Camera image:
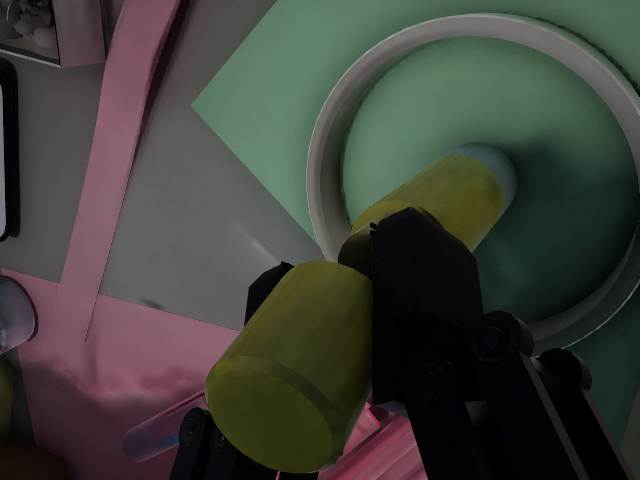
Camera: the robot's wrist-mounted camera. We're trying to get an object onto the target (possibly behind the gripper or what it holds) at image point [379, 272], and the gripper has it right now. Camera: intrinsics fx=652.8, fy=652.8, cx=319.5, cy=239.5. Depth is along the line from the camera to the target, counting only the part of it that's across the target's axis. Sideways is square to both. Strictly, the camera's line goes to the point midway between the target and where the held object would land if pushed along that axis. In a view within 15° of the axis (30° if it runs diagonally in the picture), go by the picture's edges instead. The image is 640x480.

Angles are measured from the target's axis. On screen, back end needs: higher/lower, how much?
Higher, 10°
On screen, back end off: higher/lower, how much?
Lower, 10°
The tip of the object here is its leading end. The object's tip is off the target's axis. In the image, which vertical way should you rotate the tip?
Down
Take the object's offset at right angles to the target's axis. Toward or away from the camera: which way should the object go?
Toward the camera
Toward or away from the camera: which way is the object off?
Away from the camera
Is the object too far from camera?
Yes
